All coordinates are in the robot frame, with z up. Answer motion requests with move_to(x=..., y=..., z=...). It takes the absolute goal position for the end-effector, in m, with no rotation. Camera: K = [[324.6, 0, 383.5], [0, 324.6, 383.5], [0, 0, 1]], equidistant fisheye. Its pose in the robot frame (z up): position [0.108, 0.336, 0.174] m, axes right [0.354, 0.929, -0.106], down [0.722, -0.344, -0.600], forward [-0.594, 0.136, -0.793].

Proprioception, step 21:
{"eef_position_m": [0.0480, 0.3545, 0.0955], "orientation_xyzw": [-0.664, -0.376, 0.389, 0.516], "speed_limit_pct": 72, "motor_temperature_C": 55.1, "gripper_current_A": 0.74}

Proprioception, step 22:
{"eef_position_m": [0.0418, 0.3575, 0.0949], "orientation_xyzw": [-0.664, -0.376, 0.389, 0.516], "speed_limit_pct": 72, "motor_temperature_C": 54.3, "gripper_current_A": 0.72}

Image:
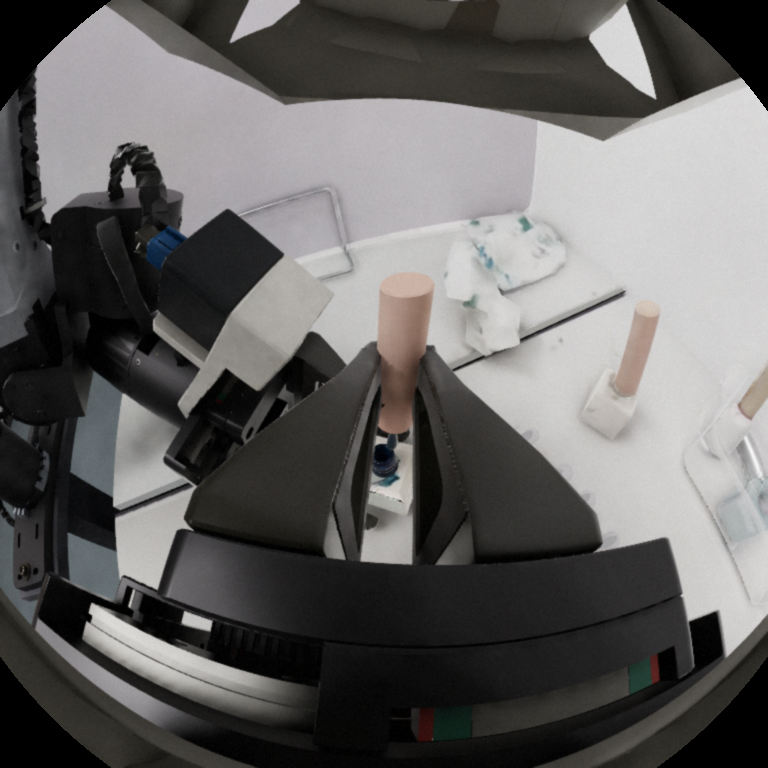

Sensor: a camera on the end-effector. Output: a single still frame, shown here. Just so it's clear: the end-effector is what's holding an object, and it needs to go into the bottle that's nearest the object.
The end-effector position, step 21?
[0.0480, 0.3545, 0.0955]
